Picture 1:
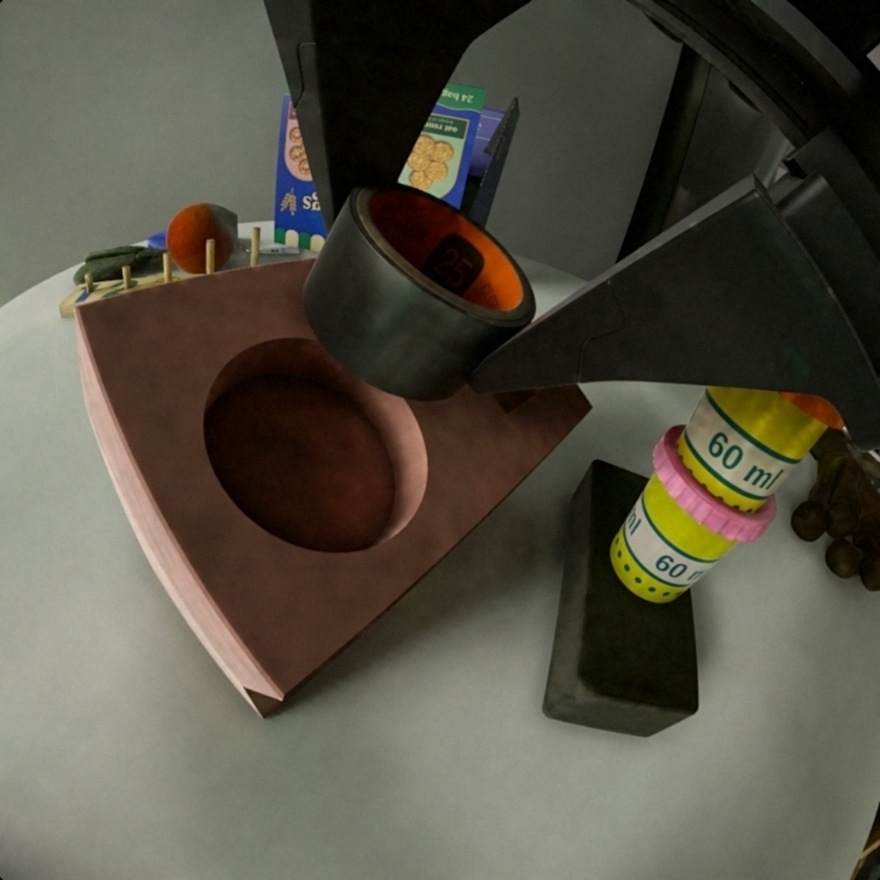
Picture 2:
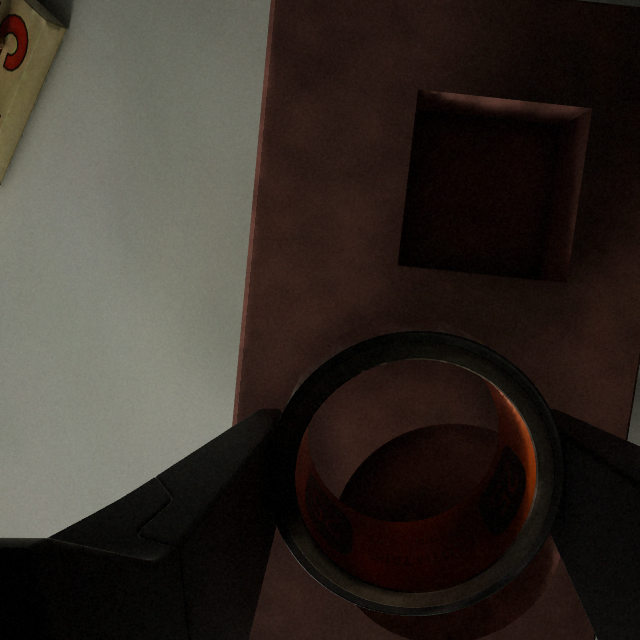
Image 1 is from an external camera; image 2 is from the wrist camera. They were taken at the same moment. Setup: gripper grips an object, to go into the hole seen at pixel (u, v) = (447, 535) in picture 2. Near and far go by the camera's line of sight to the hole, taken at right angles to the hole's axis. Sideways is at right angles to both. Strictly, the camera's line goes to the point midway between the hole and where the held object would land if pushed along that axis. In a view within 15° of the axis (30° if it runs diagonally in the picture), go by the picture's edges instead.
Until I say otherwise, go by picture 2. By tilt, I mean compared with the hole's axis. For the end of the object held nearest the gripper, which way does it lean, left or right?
left

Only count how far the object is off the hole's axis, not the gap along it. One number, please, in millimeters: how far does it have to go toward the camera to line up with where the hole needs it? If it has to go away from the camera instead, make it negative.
-30 mm
